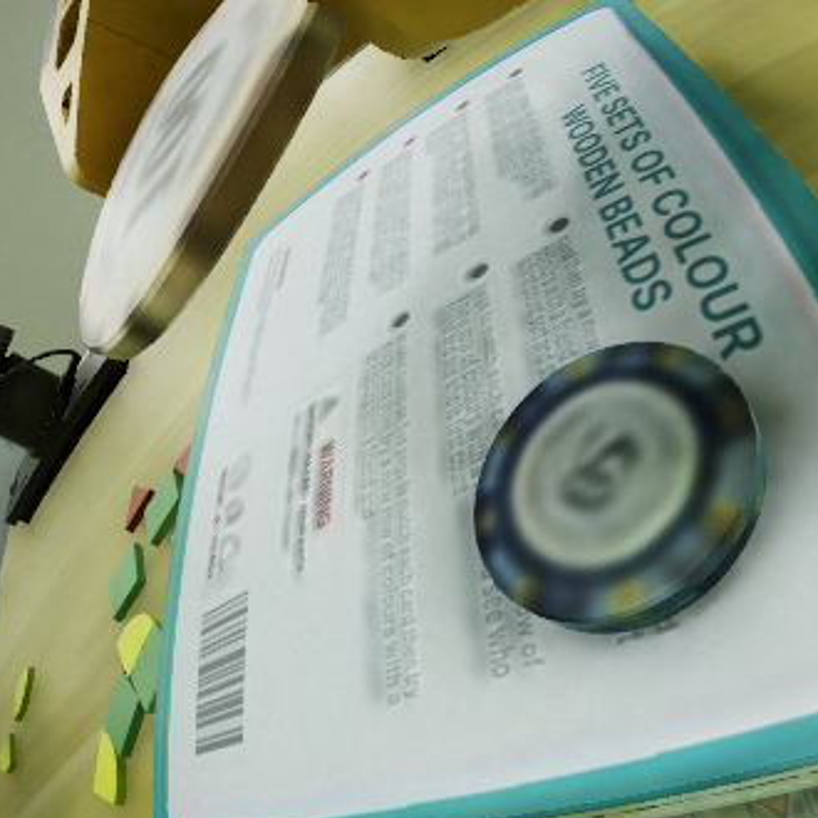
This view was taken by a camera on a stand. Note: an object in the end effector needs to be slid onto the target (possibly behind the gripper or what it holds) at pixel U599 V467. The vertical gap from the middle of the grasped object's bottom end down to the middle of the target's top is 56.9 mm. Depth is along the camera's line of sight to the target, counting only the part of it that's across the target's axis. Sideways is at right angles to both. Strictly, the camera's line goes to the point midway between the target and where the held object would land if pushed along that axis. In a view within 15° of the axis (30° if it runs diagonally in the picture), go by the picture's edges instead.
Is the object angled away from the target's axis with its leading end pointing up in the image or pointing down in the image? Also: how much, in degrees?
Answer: 12.0° up
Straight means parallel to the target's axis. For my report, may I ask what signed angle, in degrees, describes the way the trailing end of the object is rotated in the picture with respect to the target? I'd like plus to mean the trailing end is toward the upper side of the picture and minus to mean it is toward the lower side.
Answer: -12.0°
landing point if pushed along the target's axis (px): [553, 436]
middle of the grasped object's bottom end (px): [205, 143]
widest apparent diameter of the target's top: 319 px
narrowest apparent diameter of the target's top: 248 px
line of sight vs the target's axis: 39.7°
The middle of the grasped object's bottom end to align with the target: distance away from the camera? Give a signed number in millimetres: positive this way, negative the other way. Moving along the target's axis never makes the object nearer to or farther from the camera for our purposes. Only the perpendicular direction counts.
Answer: -9.6
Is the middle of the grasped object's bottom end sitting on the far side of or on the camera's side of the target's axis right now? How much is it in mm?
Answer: 9.6 mm to the far side
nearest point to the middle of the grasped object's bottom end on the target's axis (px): [226, 140]
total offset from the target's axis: 9.7 mm
